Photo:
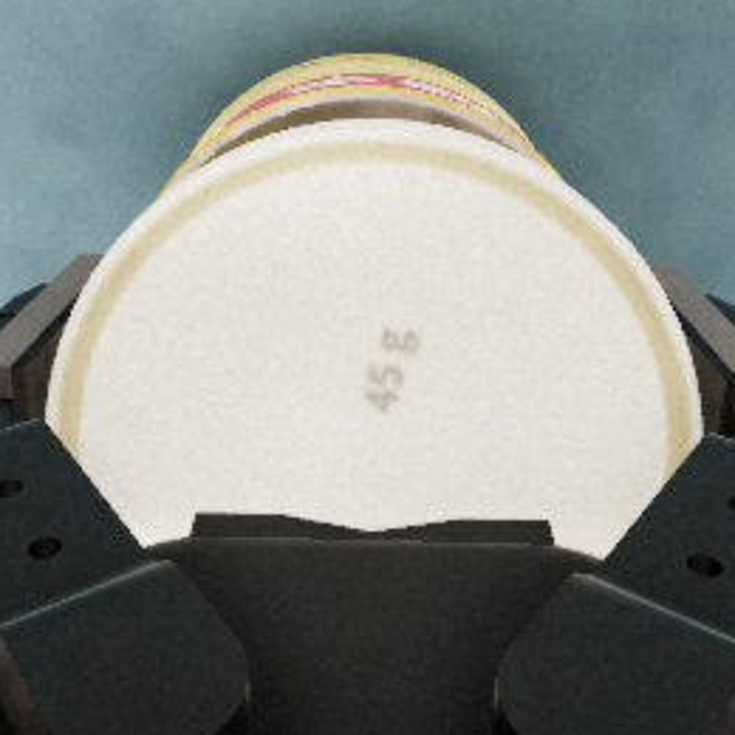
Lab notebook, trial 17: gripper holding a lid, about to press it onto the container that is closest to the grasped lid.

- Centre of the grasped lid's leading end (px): (370, 424)
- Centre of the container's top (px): (365, 326)
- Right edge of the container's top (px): (610, 321)
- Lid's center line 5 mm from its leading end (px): (370, 441)
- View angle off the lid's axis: 21.9°
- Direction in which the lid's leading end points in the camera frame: [0.03, -0.17, 0.98]
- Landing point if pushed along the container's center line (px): (367, 332)
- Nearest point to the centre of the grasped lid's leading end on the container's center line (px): (366, 418)
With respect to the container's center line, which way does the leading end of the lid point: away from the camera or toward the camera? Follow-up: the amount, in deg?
7.1° away
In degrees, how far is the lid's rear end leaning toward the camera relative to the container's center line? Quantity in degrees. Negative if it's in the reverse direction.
7.1
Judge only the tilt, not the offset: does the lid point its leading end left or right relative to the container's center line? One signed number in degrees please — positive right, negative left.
0.5
